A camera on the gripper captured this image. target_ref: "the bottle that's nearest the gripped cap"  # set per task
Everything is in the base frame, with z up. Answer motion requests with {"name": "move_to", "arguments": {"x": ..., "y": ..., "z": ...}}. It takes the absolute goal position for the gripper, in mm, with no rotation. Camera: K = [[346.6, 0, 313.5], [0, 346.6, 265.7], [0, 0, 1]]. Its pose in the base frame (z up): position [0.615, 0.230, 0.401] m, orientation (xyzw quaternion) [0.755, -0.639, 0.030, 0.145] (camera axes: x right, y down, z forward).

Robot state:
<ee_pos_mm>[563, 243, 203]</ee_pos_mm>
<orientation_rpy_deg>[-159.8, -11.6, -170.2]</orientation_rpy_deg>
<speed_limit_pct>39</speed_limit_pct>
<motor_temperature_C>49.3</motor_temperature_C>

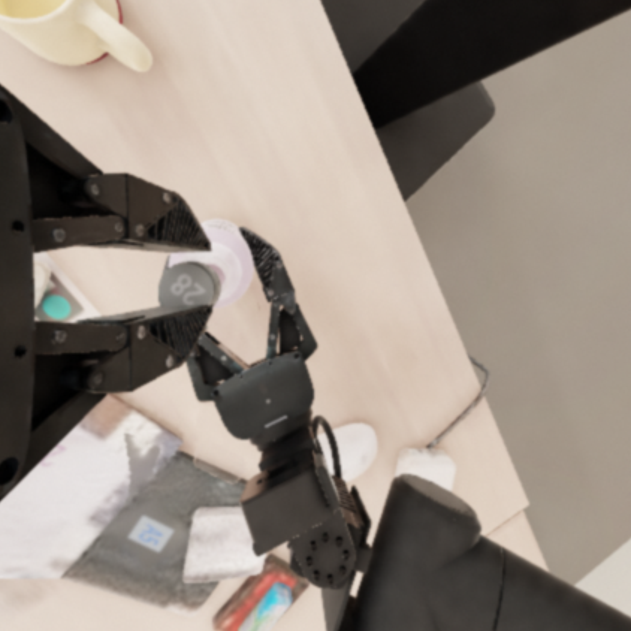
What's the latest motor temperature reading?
49.3 C
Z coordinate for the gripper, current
203
